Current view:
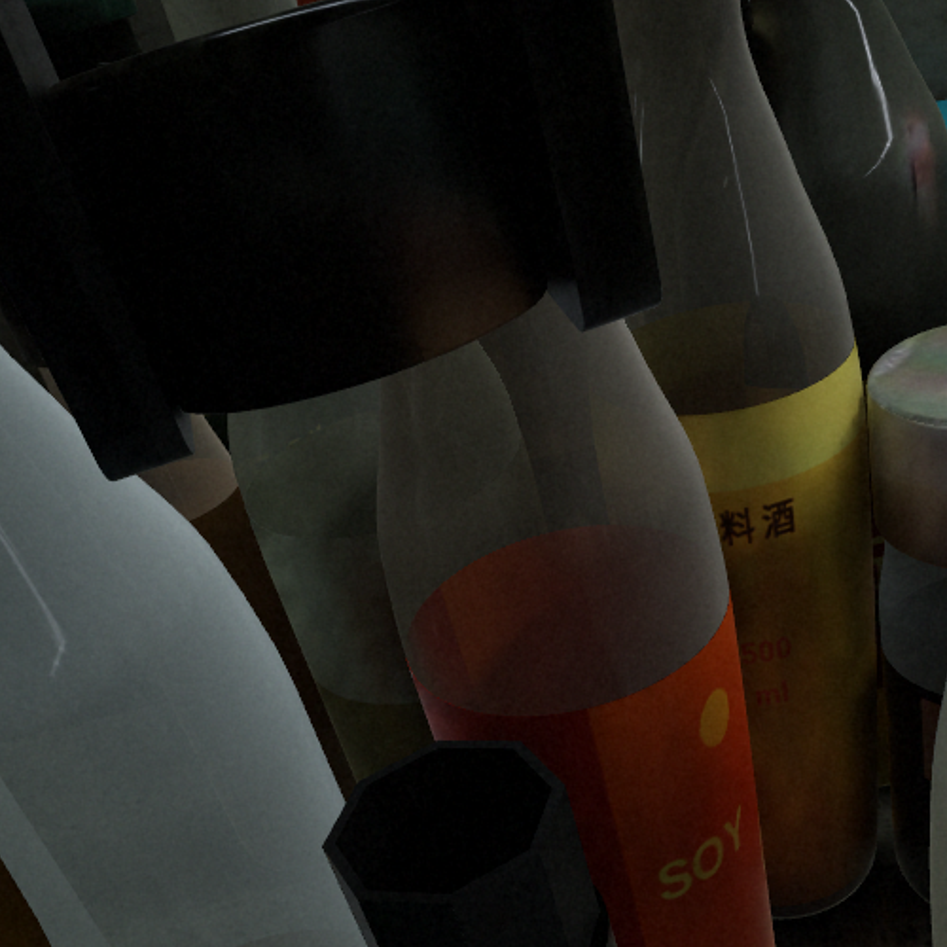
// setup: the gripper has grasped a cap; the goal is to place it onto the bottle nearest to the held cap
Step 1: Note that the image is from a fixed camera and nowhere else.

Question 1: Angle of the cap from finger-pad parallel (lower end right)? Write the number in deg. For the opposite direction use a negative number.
0
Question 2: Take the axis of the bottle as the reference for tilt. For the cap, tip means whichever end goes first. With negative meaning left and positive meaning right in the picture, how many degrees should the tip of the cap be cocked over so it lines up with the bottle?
-2°
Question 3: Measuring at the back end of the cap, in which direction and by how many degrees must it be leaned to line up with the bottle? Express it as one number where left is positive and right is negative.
-2°
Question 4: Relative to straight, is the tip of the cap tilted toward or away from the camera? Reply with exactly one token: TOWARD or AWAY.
TOWARD
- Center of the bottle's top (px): [444, 816]
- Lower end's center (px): [363, 343]
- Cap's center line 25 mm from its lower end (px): [250, 26]
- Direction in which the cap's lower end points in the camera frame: [0.24, 0.84, 0.48]
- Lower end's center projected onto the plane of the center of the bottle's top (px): [510, 806]
